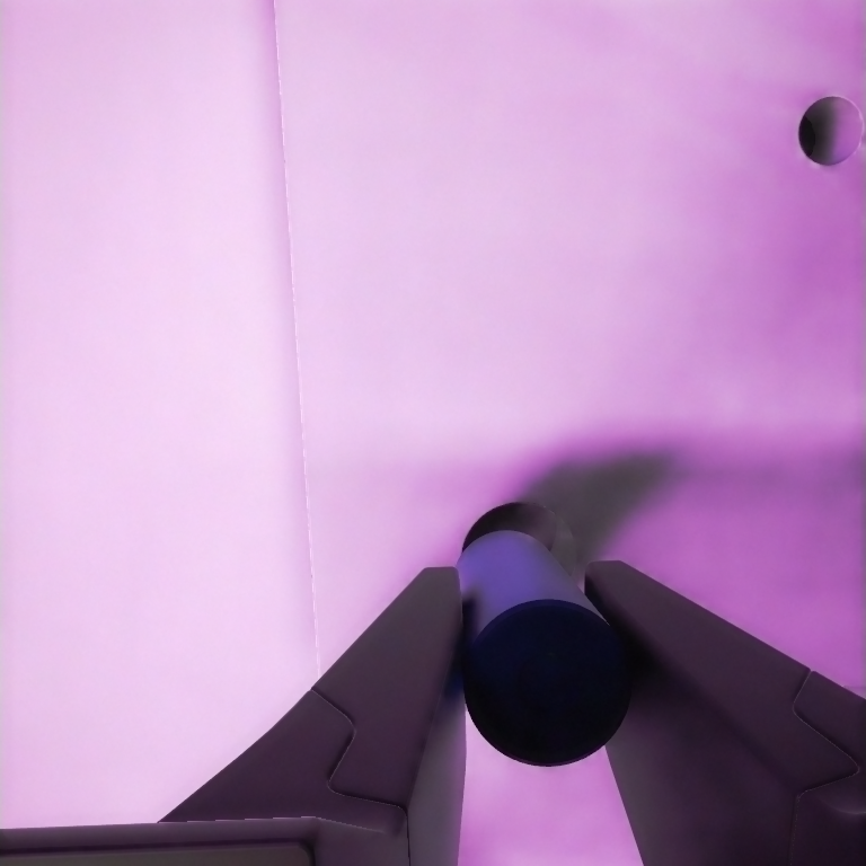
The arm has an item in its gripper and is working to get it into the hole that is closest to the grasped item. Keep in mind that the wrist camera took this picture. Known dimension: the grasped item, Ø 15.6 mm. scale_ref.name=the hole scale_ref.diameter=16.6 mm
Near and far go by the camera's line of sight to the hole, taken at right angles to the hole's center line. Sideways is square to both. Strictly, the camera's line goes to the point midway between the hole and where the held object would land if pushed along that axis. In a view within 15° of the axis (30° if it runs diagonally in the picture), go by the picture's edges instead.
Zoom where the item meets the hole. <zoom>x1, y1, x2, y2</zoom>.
<zoom>240, 336, 770, 866</zoom>
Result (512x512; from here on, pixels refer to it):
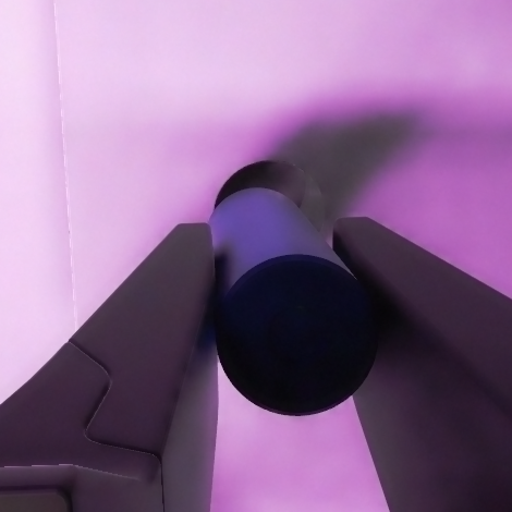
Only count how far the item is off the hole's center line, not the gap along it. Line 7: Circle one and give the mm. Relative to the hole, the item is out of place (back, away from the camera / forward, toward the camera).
Back, away from the camera, 1.7 mm
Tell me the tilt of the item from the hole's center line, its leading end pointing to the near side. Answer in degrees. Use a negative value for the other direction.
-11
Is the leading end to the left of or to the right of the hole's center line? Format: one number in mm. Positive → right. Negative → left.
-3.3
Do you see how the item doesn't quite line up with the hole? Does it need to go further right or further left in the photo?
It needs to go further right.
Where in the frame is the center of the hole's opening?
[269, 214]
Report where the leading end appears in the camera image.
[256, 239]
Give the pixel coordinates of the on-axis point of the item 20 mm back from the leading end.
[269, 268]
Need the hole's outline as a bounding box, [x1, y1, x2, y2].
[214, 161, 323, 265]
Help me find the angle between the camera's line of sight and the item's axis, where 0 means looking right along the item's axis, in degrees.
12
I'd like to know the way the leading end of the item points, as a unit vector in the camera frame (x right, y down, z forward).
[0.00, -0.03, 1.00]
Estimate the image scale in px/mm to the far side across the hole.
6.2
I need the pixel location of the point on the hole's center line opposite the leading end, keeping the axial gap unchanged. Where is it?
[272, 220]
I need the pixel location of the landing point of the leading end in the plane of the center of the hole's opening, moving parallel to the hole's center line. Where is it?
[254, 232]
